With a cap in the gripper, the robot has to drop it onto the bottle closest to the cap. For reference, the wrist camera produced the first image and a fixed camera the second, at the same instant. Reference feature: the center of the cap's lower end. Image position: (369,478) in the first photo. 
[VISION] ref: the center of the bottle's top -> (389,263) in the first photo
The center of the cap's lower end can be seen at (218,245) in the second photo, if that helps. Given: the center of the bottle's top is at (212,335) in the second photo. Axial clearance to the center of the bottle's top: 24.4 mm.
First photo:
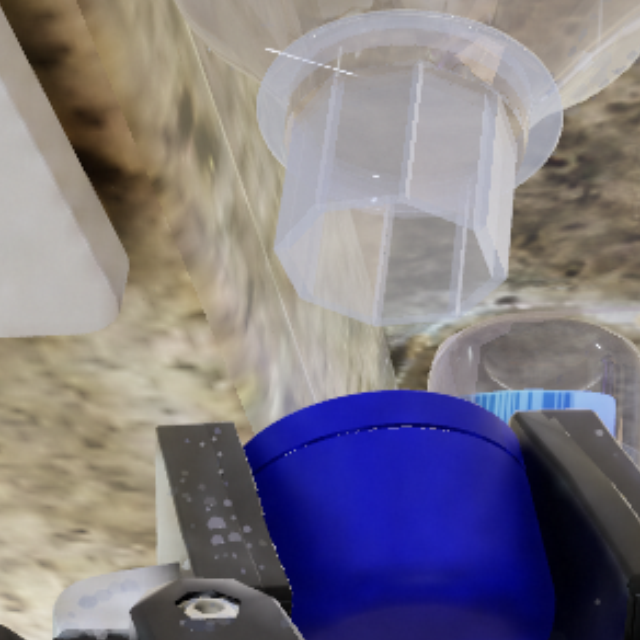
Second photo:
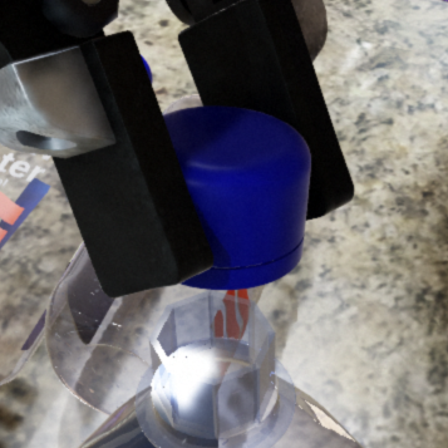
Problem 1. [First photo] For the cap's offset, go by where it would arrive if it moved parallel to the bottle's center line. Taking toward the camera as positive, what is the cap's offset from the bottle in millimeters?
-1.9 mm

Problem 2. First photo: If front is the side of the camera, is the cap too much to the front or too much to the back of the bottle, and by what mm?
Too much to the back, 1.9 mm.

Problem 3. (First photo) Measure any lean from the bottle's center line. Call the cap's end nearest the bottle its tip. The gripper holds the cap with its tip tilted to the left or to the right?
The tip is tilted to the left.

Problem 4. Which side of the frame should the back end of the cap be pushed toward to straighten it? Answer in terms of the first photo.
Left

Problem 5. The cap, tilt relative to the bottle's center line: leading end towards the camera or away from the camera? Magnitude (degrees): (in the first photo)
away, 6.1 degrees
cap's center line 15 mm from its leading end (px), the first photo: (392,610)
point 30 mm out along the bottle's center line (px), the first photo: (358,518)
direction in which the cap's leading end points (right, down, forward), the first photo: [-0.02, -0.81, 0.58]
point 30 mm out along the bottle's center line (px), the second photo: (206,218)
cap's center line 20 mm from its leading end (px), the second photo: (222,137)
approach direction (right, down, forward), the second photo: [-0.01, 0.65, 0.76]
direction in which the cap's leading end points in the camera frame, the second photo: [-0.07, 0.81, 0.58]
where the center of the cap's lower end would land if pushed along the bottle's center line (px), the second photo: (222,338)
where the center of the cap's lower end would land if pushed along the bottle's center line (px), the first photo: (393,275)

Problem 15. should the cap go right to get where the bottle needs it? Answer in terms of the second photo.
no

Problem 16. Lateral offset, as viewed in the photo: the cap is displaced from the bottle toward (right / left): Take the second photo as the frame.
Right

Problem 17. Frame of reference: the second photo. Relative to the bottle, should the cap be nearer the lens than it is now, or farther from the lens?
Farther

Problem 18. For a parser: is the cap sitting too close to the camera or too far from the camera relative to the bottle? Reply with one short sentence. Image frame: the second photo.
It is too close to the camera.
